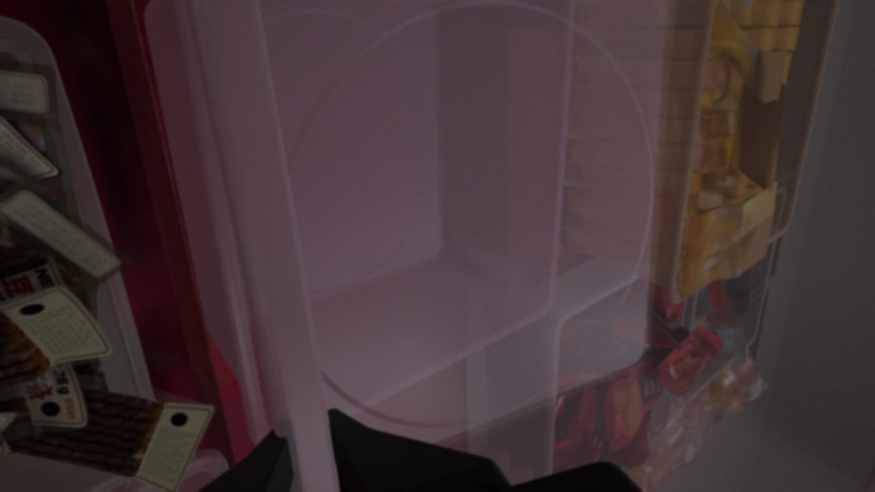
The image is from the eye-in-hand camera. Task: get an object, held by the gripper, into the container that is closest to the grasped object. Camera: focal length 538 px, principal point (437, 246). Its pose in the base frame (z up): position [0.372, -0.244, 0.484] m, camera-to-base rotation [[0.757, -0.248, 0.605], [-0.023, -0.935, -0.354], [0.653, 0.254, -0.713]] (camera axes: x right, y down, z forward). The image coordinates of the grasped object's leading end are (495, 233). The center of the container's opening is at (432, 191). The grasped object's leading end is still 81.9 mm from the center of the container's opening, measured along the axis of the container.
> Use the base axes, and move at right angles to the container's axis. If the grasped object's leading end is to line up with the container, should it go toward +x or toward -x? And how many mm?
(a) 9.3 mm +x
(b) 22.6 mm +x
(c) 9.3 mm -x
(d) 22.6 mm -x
b

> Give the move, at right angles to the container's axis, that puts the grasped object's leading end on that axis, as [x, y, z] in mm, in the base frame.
[22.6, 5.1, 0.0]

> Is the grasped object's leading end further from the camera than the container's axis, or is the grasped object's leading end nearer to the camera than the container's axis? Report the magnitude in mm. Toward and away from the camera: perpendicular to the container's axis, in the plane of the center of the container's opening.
Nearer, 18.5 mm

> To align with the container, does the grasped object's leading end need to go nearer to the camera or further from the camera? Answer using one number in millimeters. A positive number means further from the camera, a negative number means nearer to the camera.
18.5

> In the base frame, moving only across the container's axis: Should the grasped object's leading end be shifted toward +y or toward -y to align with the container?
+y

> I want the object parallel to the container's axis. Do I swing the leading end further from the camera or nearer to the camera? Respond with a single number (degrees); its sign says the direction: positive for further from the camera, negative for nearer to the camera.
-14

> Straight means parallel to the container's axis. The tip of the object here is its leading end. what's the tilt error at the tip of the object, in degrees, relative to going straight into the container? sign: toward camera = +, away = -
-14°

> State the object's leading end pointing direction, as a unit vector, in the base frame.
[0.24, -0.05, -0.97]

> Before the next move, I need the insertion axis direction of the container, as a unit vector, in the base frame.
[0.00, 0.00, -1.00]

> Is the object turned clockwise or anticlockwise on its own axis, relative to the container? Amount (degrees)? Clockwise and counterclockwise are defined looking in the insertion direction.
Anticlockwise, 1°

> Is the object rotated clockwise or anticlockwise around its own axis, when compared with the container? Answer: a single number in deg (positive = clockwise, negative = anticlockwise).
-1
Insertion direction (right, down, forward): [-0.65, -0.25, 0.71]
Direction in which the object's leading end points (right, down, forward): [-0.45, -0.26, 0.85]
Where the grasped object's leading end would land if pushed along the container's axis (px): (407, 204)
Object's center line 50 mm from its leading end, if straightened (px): (567, 256)
